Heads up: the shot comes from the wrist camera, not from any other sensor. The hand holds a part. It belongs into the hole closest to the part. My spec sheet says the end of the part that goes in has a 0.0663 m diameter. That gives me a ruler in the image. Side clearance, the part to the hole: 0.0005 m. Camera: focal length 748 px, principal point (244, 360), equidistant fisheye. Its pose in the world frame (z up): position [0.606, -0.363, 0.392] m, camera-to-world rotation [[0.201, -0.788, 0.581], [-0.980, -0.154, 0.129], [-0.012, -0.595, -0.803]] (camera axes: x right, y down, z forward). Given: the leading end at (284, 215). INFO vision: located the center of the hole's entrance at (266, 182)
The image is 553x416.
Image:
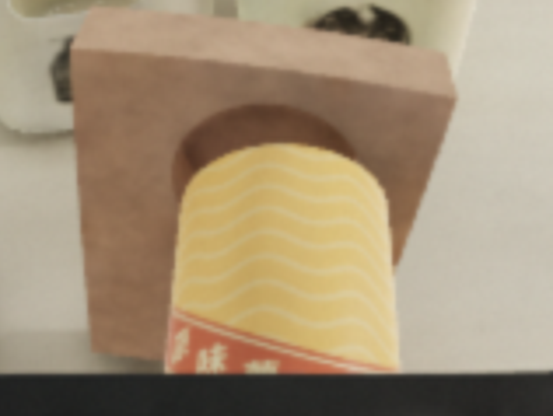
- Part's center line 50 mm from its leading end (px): (282, 351)
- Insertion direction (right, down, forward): [0.07, -0.80, 0.59]
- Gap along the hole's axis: 24 mm
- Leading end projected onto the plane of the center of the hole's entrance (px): (286, 168)
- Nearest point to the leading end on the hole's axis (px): (262, 229)

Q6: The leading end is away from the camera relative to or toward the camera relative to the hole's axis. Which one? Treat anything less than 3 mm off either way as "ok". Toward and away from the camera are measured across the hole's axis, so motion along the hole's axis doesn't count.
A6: Toward

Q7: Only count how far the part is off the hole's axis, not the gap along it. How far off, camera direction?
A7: 7 mm too close to the camera.

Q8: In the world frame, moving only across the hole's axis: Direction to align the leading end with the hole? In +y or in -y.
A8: +y

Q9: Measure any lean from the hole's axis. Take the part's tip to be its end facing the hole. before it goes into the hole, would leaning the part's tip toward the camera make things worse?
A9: yes

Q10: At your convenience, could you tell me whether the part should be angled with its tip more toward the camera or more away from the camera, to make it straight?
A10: Away

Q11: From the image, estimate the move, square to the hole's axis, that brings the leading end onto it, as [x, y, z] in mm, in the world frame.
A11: [-0.9, 6.8, -6.8]

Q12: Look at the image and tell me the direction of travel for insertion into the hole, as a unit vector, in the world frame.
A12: [0.99, 0.13, 0.00]

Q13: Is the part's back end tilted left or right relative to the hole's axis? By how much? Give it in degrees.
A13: Right, 2 degrees

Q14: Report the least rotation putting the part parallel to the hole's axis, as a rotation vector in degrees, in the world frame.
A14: [-1, 9, -2]
